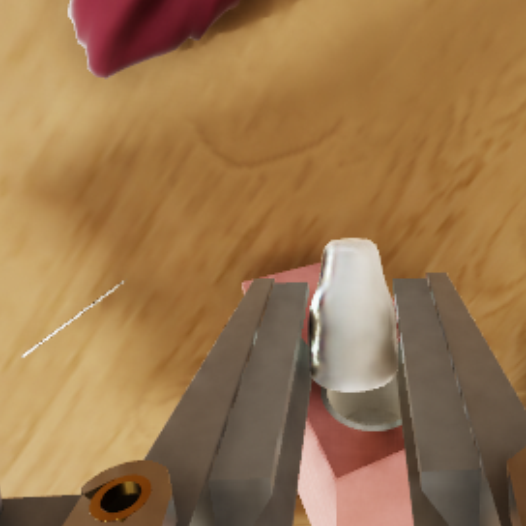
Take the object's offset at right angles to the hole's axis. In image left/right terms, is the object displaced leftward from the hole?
Yes
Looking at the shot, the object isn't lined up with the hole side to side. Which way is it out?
Left
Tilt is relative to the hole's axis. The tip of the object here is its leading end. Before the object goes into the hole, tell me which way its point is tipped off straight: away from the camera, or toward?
Toward
